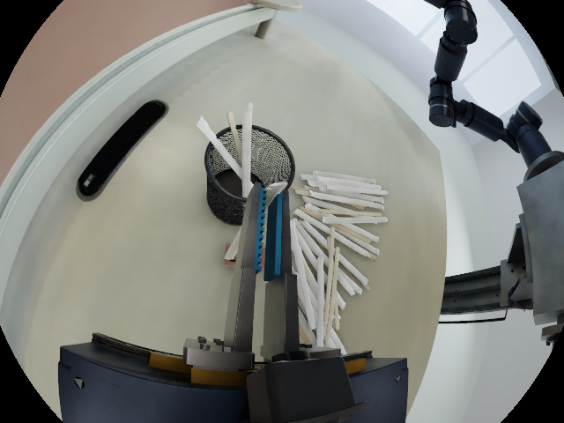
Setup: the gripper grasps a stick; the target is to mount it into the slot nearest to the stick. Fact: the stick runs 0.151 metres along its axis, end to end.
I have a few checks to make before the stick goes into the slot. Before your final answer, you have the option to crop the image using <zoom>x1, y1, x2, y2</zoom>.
<zoom>170, 190, 270, 290</zoom>
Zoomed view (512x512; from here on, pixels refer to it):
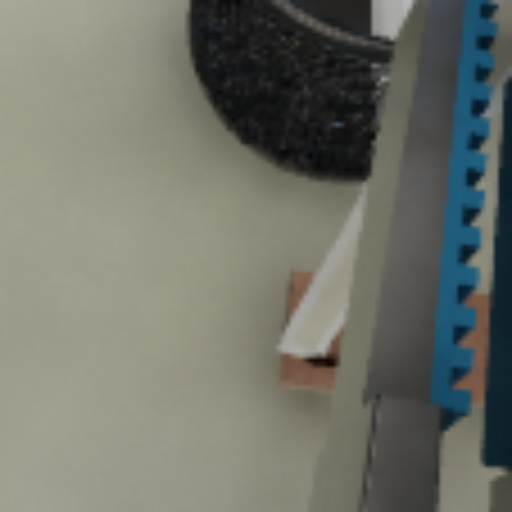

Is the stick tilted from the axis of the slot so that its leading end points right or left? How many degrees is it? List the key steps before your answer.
Leading end at [300, 351]
50 mm back along its center line: [347, 278]
If it were straight, that would be at [328, 319]
The difference has a component of 17.7 px right
At about 5.58 px/mm, that's 17.7 / 5.58 = 3.2 mm
Its tail end leans asin(3.2 / 50) = 4° that way, so its leading end points left
=> Left, 4°

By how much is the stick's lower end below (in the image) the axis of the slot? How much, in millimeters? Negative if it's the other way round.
-0.2

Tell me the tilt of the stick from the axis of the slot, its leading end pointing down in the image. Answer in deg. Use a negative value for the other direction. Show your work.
Leading end at [300, 351]
50 mm back along its center line: [347, 278]
If it were straight, that would be at [328, 319]
The difference has a component of 43.8 px up in the image
At about 5.55 px/mm, that's 43.8 / 5.55 = 7.9 mm
Its tail end leans asin(7.9 / 50) = 9° that way, so its leading end points down in the image
=> 9

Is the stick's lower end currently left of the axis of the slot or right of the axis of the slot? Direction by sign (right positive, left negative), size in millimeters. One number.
-7.1

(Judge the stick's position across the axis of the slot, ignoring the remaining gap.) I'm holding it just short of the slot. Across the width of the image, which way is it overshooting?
To the left.
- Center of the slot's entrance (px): [326, 359]
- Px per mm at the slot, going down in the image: 4.3
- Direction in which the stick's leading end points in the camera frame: [-0.39, 0.46, 0.80]
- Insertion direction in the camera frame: [-0.34, 0.32, 0.88]
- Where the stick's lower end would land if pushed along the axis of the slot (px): [296, 355]
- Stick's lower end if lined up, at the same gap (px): [332, 354]
